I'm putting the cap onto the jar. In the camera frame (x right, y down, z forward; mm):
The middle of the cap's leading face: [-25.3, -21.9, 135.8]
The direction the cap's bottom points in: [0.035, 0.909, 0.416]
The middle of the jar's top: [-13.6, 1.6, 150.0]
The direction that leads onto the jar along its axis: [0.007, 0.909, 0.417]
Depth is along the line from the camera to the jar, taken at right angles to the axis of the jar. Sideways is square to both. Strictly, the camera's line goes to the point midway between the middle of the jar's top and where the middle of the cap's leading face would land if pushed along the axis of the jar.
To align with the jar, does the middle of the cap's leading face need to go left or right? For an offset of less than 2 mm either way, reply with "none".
right

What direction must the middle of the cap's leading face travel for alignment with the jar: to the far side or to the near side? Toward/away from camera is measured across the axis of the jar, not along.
far side

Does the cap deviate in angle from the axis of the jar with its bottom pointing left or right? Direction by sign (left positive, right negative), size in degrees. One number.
-2
